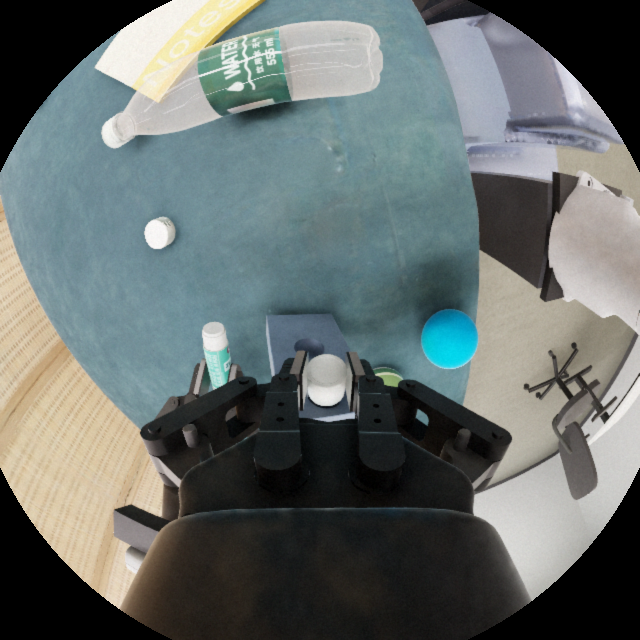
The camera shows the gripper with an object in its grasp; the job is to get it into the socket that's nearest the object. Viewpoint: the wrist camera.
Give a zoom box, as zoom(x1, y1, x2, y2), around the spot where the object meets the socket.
zoom(280, 340, 380, 440)
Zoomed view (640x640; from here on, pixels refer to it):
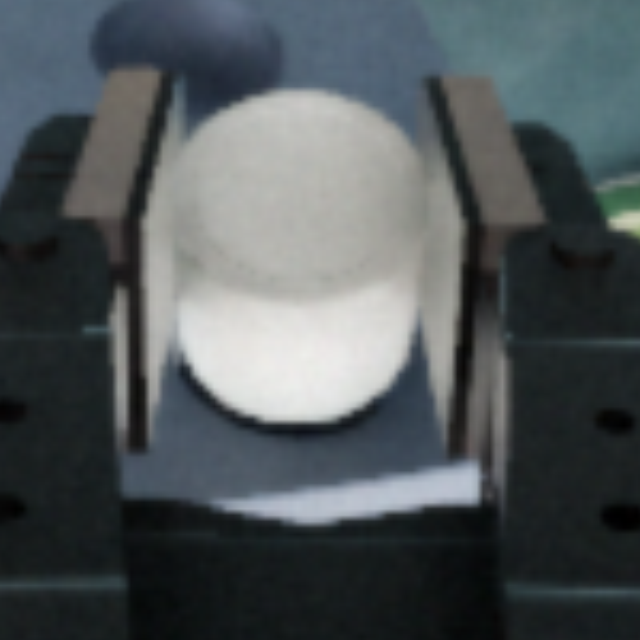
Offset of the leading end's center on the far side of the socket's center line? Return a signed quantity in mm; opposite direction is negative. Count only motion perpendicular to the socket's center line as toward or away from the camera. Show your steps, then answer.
Leading end at (296, 320), socket at (288, 342)
Gap along the axis ≈ 3.3 mm
Pushed straight in, it lands at (291, 339)
Its miss has a component of 4.2 px farther from the camera
Scale that way ≈ 6.92 px/mm
Offset = 4.2 / 6.92 = 0.6 mm
So: 0.6
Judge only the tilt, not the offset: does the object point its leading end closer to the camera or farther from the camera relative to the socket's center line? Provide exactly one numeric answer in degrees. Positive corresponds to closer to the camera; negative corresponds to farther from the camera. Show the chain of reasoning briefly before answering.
Leading end at (296, 320)
20 mm back along its center line: (298, 218)
If it were straight, that would be at (325, 189)
The difference has a component of 30.2 px closer to the camera
At about 7.12 px/mm, that's 30.2 / 7.12 = 4.2 mm
Its rear end leans asin(4.2 / 20) = 12° that way, so its leading end points farther from the camera
So: -12
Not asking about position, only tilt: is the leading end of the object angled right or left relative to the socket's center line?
Right
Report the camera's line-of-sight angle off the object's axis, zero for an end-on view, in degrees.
30
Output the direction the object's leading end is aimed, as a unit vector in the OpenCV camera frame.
[0.01, 0.72, 0.69]
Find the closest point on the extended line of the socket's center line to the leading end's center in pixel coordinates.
(292, 323)
